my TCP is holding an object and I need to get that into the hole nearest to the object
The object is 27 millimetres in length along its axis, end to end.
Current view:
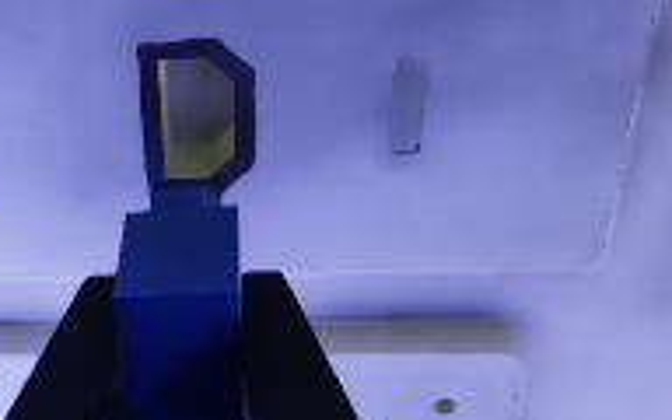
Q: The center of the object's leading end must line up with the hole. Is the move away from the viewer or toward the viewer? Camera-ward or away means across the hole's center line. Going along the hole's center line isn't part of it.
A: Toward

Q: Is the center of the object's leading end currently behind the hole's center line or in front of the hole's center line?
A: Behind

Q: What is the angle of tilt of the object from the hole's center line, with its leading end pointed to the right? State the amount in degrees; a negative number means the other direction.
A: -1

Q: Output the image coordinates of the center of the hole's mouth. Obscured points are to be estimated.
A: (197, 121)

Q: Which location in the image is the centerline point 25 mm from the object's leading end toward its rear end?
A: (184, 368)

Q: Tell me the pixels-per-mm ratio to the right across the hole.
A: 7.3

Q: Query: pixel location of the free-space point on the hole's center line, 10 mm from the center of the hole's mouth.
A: (194, 154)

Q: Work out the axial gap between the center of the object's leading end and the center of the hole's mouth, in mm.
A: 26 mm

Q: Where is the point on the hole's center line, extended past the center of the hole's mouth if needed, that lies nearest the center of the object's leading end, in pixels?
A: (189, 217)

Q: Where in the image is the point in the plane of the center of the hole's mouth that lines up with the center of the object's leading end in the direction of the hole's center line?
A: (199, 140)

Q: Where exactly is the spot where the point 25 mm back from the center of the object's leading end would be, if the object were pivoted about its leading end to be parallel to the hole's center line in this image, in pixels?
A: (181, 366)

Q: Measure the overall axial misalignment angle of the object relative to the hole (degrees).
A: 1 deg
